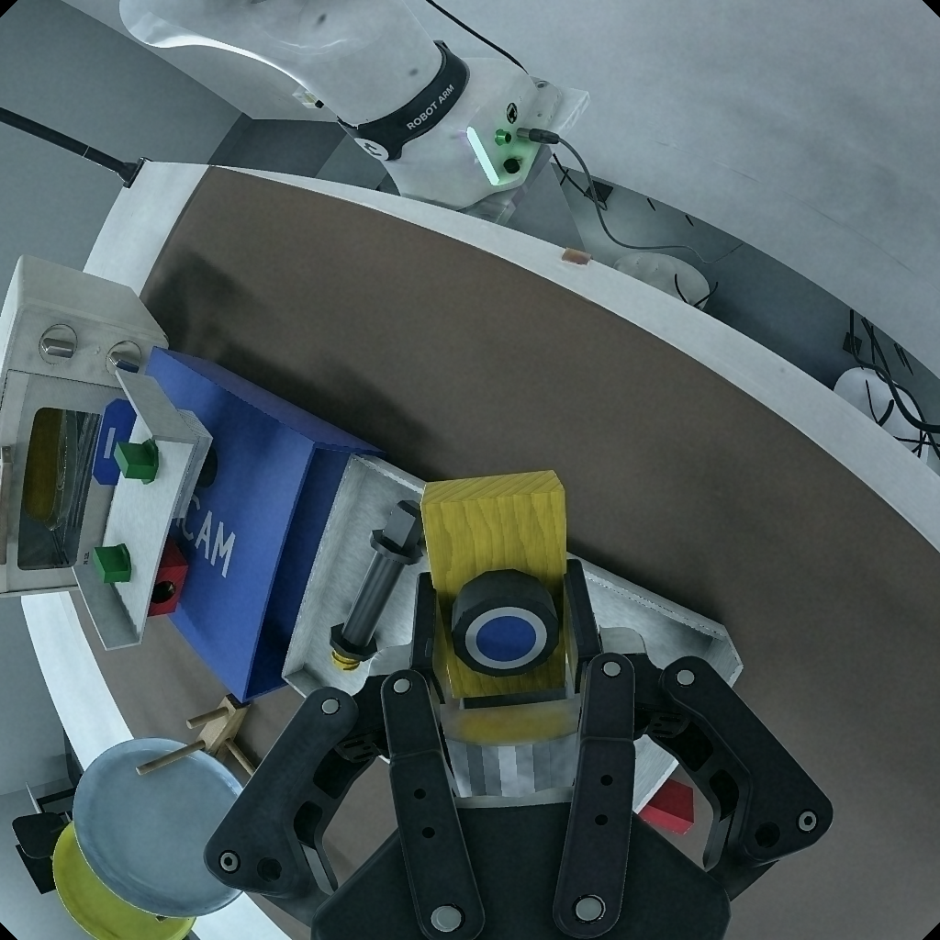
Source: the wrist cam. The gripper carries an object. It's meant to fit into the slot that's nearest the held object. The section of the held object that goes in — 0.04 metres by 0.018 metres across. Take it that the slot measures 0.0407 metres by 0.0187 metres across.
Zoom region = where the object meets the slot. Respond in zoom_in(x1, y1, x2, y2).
zoom_in(310, 410, 650, 750)
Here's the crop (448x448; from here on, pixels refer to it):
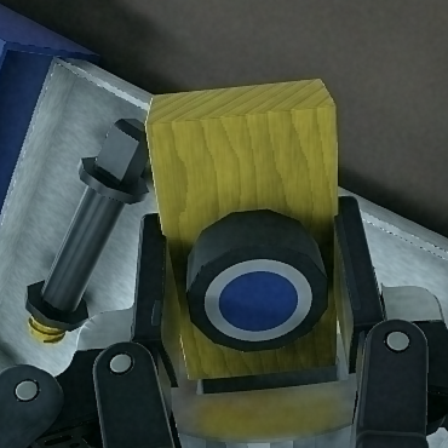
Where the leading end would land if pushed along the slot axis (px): [262, 373]
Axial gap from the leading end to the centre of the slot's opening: 7 mm
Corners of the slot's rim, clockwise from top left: [199, 368], [337, 355], [348, 379], [196, 394]
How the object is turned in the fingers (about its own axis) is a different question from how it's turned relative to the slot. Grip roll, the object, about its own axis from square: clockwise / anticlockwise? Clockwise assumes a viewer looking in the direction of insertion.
Anticlockwise
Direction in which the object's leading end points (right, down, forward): [0.10, 0.95, 0.31]
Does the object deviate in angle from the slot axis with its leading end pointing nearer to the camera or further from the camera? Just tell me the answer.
Further
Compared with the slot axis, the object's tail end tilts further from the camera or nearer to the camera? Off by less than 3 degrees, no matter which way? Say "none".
Nearer
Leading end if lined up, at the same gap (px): [269, 354]
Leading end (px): [260, 352]
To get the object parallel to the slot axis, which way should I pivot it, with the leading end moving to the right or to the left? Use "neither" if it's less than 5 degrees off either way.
neither
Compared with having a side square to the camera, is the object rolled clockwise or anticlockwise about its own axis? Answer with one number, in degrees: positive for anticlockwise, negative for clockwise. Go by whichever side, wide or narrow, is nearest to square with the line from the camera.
1
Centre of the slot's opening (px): [270, 375]
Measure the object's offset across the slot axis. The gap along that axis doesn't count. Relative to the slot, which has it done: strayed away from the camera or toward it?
away
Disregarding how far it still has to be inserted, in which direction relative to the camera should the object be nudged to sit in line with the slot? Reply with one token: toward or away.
toward
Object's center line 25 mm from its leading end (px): [254, 284]
